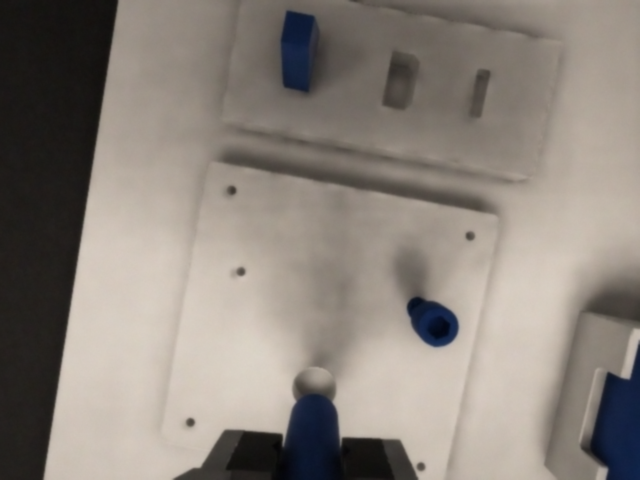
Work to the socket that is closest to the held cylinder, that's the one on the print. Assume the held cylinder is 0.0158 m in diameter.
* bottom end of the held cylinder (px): [314, 417]
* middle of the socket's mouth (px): [314, 388]
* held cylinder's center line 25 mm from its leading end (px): [310, 470]
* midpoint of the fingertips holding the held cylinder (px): [311, 460]
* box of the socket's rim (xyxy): [292, 367, 336, 410]
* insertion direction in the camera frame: [0.01, -0.04, 1.00]
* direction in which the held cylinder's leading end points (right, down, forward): [0.02, 0.08, 1.00]
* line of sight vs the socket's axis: 29°
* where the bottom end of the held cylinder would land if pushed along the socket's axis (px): [315, 394]

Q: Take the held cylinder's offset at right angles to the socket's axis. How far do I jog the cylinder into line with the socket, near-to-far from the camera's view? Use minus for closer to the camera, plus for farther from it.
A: -2 mm

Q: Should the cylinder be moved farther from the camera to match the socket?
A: No

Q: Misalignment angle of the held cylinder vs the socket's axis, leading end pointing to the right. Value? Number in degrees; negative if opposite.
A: 1

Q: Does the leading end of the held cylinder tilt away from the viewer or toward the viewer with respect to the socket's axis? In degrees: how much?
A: away, 7°

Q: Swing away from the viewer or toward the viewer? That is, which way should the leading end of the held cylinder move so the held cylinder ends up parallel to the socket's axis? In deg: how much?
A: toward, 7°
